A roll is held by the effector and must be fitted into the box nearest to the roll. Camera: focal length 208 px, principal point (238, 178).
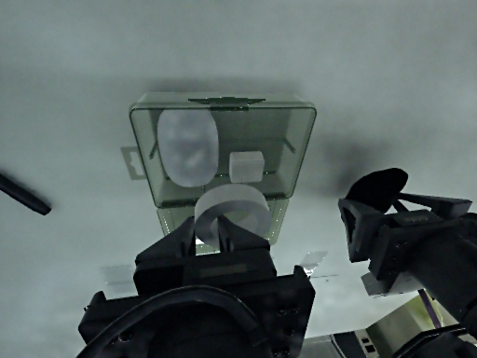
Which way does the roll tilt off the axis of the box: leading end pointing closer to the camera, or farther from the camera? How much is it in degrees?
Farther, 3 deg

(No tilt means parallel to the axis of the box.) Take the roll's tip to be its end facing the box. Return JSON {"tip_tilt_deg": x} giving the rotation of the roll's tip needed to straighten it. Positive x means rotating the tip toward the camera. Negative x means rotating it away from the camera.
{"tip_tilt_deg": 3}

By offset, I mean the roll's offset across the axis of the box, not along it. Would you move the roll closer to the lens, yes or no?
Yes

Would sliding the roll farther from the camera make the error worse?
Yes
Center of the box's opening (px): (228, 163)
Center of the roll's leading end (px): (231, 209)
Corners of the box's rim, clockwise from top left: (128, 109), (317, 108), (290, 198), (156, 208)
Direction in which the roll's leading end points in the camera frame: [-0.16, -0.59, 0.79]
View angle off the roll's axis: 45 deg
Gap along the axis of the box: 3.8 cm
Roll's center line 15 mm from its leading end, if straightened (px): (233, 222)
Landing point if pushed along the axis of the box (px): (226, 183)
